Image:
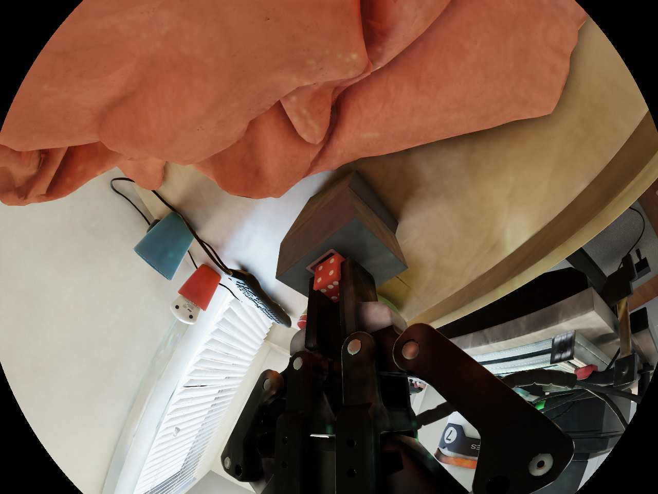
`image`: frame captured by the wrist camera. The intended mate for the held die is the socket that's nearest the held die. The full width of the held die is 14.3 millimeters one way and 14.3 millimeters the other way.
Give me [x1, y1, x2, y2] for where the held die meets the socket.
[310, 200, 420, 310]
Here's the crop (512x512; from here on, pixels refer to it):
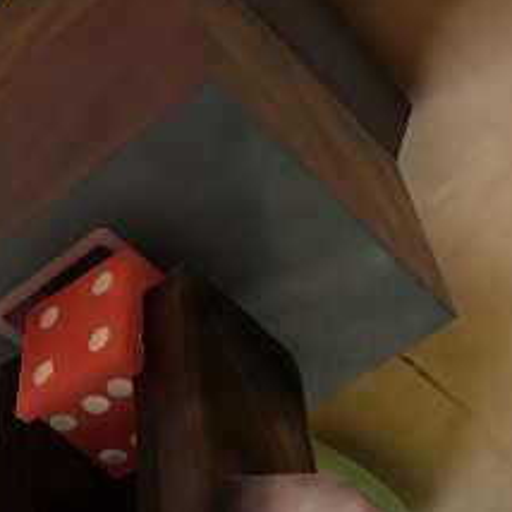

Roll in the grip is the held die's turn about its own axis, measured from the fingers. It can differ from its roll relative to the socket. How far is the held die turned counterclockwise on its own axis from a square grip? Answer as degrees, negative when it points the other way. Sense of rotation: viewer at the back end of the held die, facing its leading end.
4

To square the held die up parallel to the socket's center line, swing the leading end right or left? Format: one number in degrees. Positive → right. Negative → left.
-6

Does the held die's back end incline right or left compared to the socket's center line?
Left

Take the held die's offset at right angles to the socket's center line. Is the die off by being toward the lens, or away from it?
Toward the lens, 2.6 mm.

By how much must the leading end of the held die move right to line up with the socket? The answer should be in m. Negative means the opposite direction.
-0.0025

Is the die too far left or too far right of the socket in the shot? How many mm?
Right, 2.5 mm
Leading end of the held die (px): (121, 314)
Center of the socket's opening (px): (97, 316)
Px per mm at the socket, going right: 9.3
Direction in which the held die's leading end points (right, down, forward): [0.05, -0.66, 0.75]
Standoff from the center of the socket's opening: 0.0026 m
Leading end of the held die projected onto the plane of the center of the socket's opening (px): (120, 296)
